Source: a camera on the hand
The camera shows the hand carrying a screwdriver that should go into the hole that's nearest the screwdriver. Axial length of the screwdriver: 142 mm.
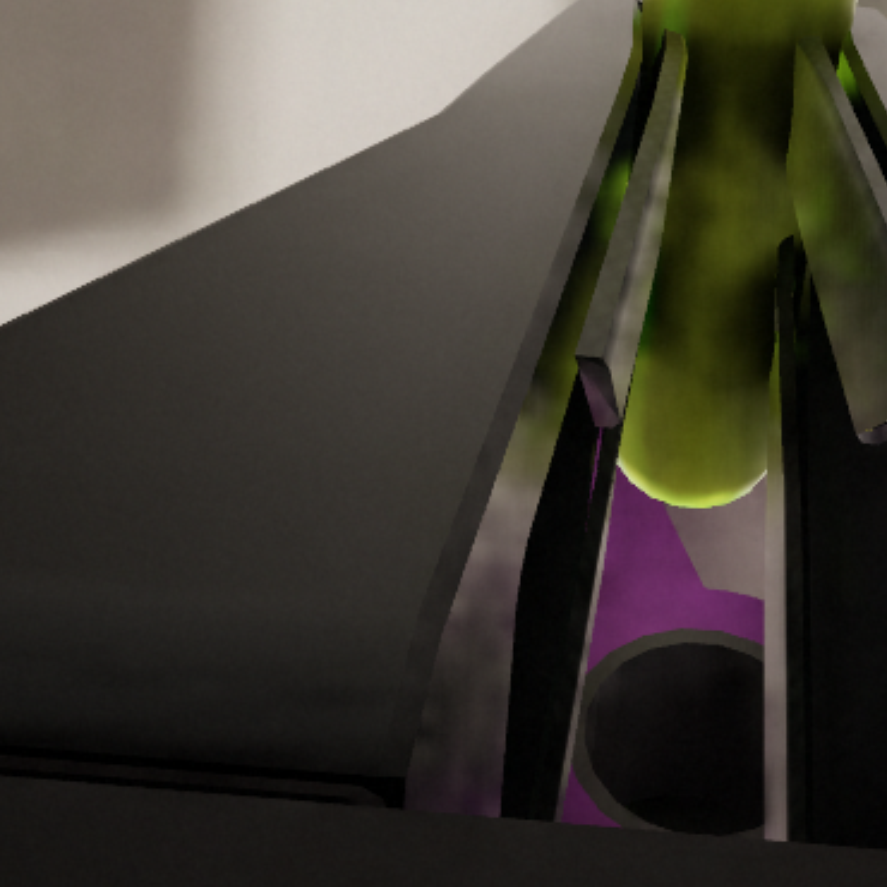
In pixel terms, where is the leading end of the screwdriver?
[690, 471]

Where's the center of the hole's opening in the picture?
[700, 735]

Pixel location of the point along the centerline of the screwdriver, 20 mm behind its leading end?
[719, 241]

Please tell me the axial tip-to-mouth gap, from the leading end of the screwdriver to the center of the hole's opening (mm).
18.1

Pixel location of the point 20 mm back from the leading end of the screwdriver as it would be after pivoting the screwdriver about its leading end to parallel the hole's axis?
[719, 240]

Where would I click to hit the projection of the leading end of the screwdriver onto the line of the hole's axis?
[726, 550]

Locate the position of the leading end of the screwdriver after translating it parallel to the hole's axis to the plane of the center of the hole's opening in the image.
[668, 653]

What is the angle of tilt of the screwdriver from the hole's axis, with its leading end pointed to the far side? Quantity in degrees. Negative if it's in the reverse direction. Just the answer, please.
0

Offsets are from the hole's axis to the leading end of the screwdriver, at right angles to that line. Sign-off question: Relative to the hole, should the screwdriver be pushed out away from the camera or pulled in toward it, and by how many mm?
In toward the camera, 6.9 mm

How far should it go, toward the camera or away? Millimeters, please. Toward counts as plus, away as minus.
+6.9 mm

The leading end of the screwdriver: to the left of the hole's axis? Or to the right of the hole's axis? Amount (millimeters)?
3.1 mm left

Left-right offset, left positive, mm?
3.1 mm

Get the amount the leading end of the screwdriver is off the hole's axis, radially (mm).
7.5
